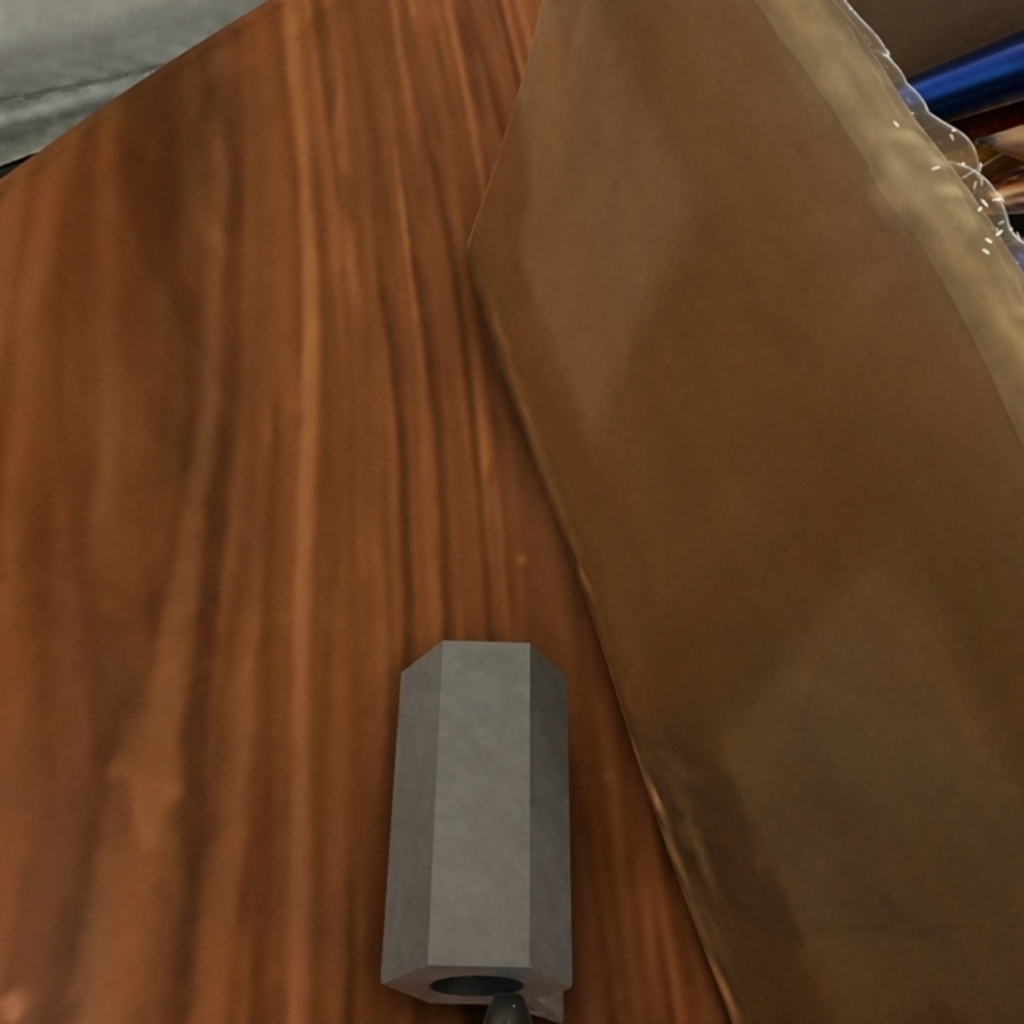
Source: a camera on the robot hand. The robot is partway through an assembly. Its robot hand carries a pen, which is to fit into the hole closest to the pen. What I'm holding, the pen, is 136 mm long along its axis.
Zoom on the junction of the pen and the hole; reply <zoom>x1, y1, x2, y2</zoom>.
<zoom>390, 734, 680, 1024</zoom>
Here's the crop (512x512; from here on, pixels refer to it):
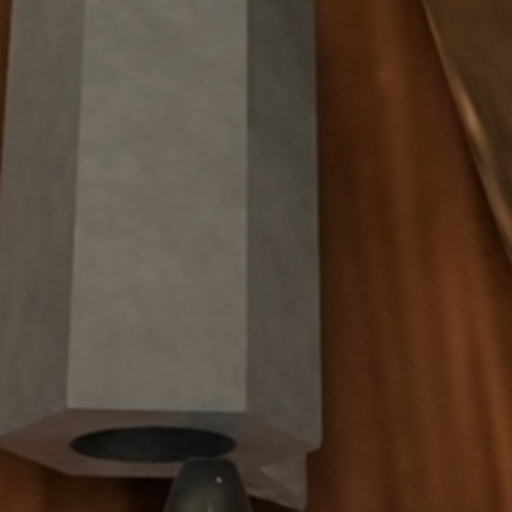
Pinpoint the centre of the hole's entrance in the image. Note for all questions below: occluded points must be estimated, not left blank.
(152, 445)
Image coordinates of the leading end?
(209, 457)
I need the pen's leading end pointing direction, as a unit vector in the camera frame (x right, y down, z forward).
[0.01, -0.94, 0.35]
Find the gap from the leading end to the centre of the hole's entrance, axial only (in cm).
0.12 cm
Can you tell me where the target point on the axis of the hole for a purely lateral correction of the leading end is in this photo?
(152, 462)
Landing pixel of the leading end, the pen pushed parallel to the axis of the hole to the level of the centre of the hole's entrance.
(209, 440)
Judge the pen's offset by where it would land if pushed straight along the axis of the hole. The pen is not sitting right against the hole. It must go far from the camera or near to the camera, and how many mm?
Far from the camera, by 1.7 mm.
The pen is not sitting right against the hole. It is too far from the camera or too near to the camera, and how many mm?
Too near to the camera, by 1.7 mm.
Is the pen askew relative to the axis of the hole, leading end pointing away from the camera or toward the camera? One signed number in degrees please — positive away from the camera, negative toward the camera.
-14
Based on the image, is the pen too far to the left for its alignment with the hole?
No
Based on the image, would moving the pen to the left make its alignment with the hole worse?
No
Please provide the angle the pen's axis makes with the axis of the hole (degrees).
14°
